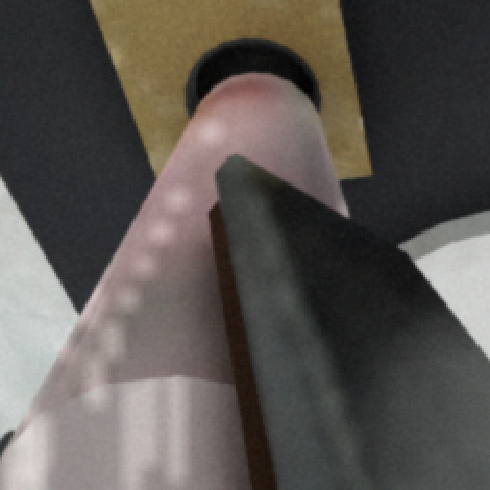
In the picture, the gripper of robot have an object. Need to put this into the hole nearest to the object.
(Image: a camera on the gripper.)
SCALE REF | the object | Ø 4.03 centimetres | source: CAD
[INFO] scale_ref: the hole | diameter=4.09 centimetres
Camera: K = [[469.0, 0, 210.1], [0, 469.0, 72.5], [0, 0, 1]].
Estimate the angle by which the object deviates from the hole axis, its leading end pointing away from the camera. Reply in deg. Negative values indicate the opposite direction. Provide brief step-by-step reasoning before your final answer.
Leading end at x=256, y=135
50 mm back along its center line: x=247, y=213
If it were straight, that would be at x=242, y=250
The difference has a component of 34.3 px towards the camera
At about 3.68 px/mm, that's 34.3 / 3.68 = 9.3 mm
Its tail end leans asin(9.3 / 50) = 11° that way, so its leading end points away from the camera
So: 11
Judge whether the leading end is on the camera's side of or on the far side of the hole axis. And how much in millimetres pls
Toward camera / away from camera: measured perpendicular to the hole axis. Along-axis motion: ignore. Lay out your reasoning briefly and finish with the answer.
Leading end at x=256, y=135, hole at x=251, y=102
Gap along the axis ≈ 9.5 mm
Pushed straight in, it lands at x=257, y=121
Its miss has a component of 18.1 px away from the camera
Scale that way ≈ 2.69 px/mm
Offset = 18.1 / 2.69 = 6.7 mm
So: 6.7 mm to the far side
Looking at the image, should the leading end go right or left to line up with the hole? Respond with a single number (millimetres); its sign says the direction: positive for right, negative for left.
-3.0
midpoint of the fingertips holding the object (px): x=194, y=356
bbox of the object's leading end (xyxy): [193, 73, 321, 195]
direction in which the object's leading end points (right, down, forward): [0.13, -0.20, 0.97]
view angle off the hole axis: 26°
